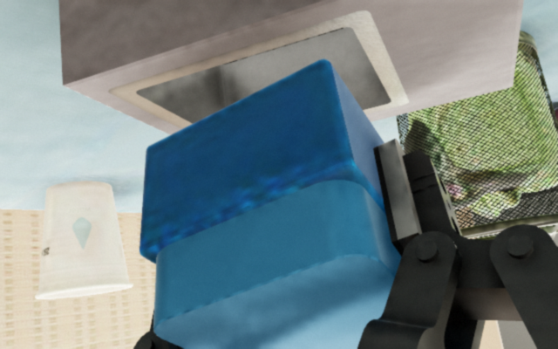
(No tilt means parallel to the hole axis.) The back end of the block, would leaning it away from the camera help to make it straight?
Yes

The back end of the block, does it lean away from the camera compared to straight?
No

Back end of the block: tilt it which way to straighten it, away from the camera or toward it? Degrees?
Away from the camera, 24°

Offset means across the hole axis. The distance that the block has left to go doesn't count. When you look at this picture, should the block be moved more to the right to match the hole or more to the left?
right

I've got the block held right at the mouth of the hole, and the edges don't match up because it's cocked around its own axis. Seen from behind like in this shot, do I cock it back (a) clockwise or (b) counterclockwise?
a

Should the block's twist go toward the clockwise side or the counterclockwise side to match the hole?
clockwise

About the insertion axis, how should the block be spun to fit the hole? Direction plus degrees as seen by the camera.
CW 6°
